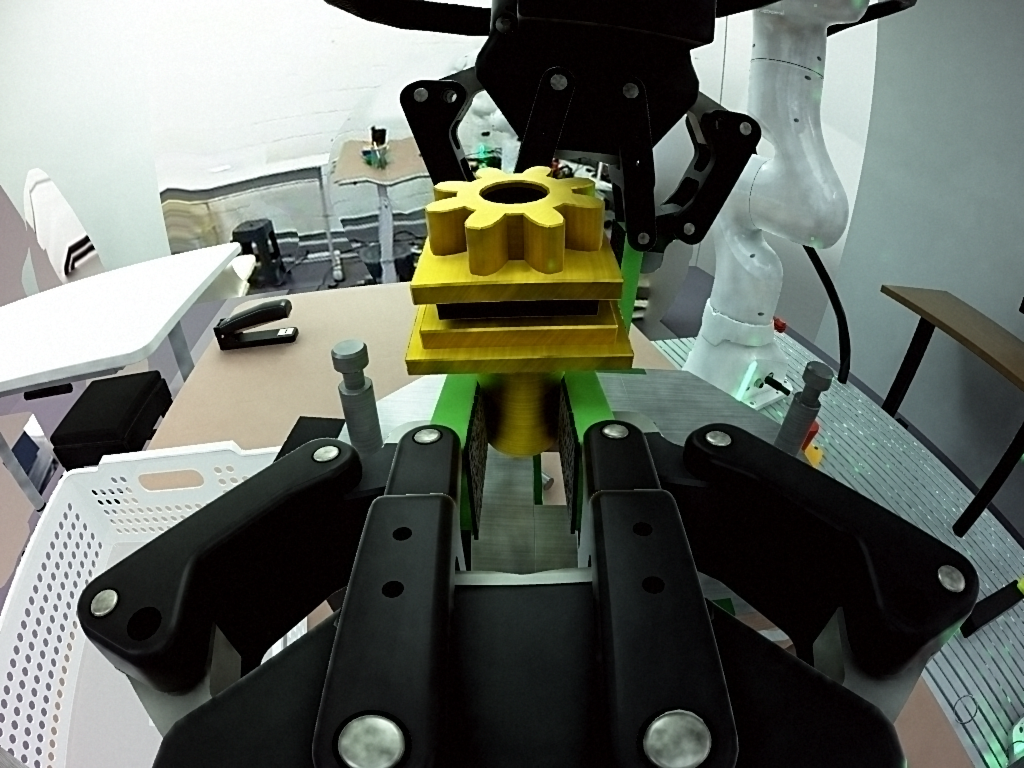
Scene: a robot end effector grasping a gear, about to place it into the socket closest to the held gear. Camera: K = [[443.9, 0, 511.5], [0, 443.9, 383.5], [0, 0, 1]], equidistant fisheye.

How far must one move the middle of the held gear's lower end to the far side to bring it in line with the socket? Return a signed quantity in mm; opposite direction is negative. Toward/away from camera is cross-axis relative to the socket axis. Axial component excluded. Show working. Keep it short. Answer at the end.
Leading end at [522, 426], socket at [591, 459]
Gap along the axis ≈ 13.3 mm
Pushed straight in, it lands at [519, 460]
Its miss has a component of 9.4 px to the near side
Scale that way ≈ 2.23 px/mm
Offset = 9.4 / 2.23 = 4.2 mm
Answer: +4.2

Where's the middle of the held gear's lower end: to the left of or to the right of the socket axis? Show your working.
Leading end at [522, 426], socket at [591, 459]
Gap along the axis ≈ 13.3 mm
Pushed straight in, it lands at [519, 460]
Its miss has a component of 71.4 px left
Scale that way ≈ 3.28 px/mm
Offset = 71.4 / 3.28 = 21.8 mm
Answer: Left

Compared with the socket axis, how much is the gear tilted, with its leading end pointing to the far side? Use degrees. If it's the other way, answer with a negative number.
+12

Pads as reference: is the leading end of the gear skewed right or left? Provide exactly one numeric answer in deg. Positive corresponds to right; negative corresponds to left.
0

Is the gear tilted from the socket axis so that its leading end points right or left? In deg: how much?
Right, 2°

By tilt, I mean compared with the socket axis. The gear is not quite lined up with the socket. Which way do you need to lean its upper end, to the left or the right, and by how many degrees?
To the right, 2°

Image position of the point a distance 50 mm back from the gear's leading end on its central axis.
[517, 272]

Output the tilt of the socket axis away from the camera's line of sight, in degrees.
48°
